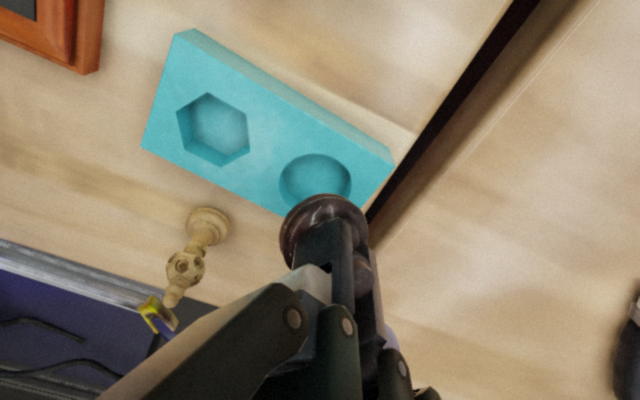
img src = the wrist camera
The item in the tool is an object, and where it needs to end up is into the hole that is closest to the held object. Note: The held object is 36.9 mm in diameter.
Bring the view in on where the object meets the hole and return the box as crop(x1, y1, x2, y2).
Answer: crop(210, 70, 470, 330)
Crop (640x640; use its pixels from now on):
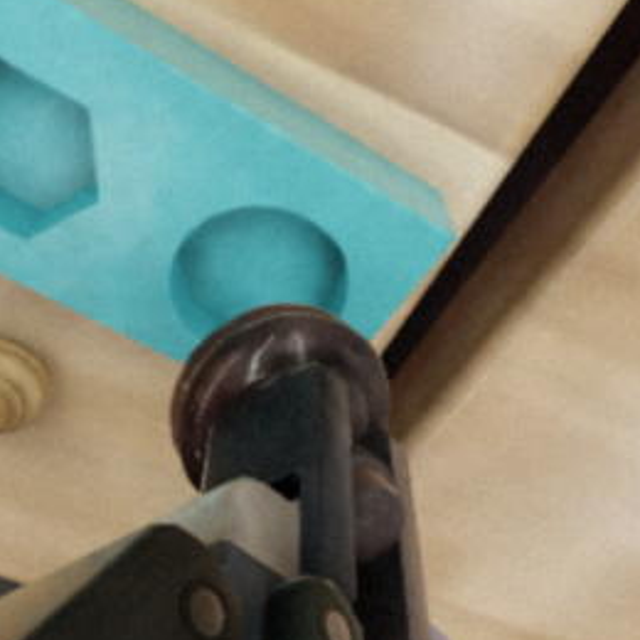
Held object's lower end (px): (270, 399)
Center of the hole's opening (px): (259, 287)
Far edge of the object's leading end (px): (271, 489)
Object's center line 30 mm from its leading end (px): (341, 492)
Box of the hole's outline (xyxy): [169, 205, 348, 359]
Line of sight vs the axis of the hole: 31°
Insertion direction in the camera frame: [0.04, -0.55, 0.83]
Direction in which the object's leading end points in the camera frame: [-0.33, -0.34, 0.88]
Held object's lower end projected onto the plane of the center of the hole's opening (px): (278, 274)
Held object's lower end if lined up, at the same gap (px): (247, 413)
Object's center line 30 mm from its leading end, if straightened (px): (262, 534)
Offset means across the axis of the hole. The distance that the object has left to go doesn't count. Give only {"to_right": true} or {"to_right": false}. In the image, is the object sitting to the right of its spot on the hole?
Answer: {"to_right": true}
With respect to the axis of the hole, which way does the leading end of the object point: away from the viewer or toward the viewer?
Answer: Away
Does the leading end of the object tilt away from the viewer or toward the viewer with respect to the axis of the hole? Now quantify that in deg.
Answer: Away, 14°
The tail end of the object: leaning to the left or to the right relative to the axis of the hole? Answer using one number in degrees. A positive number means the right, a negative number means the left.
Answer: 20
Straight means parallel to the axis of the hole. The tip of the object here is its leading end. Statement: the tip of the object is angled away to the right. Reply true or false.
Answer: false
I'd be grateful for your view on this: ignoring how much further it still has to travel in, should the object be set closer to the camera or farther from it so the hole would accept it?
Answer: farther
